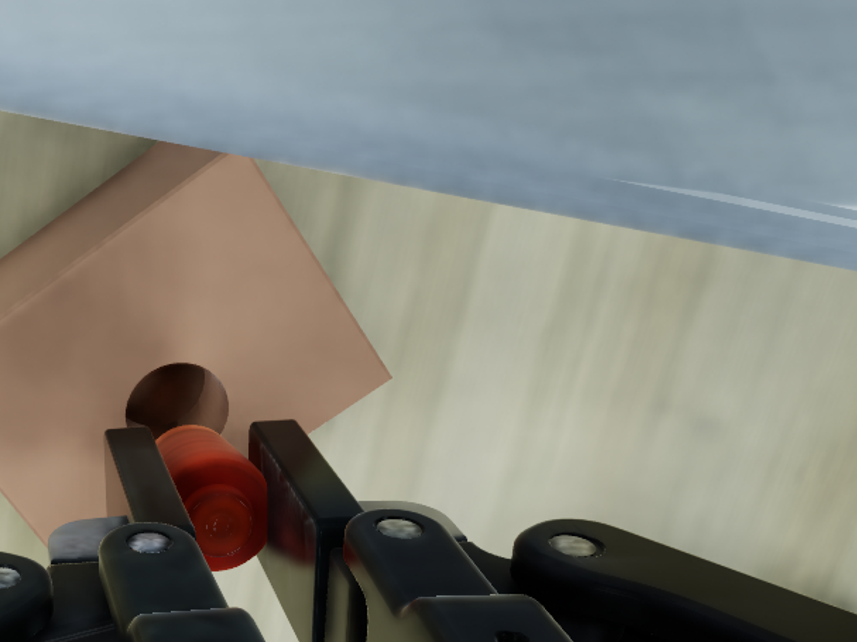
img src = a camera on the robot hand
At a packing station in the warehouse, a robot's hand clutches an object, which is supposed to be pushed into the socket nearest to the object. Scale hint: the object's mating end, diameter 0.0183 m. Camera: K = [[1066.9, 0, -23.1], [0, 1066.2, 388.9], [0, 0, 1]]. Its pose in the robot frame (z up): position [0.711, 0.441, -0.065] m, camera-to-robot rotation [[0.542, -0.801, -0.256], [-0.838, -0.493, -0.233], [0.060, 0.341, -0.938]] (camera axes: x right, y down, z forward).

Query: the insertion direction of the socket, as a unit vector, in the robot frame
[0.00, 0.00, -1.00]
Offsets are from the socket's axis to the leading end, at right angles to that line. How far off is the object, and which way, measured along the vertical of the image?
6 mm toward the bottom
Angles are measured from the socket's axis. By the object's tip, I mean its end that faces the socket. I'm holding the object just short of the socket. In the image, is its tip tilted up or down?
Down
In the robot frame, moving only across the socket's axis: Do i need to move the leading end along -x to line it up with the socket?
No
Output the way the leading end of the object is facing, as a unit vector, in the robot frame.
[-0.04, -0.13, -0.99]
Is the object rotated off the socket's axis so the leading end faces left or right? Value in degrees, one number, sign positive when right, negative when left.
5
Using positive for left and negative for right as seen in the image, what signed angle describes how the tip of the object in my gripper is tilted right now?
-5°
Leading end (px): (188, 467)
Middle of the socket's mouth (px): (177, 412)
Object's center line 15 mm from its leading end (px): (204, 496)
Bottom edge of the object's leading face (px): (186, 510)
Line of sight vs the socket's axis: 25°
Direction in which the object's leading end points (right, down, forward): [0.02, -0.24, 0.97]
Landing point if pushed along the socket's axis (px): (174, 443)
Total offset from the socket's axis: 0.006 m
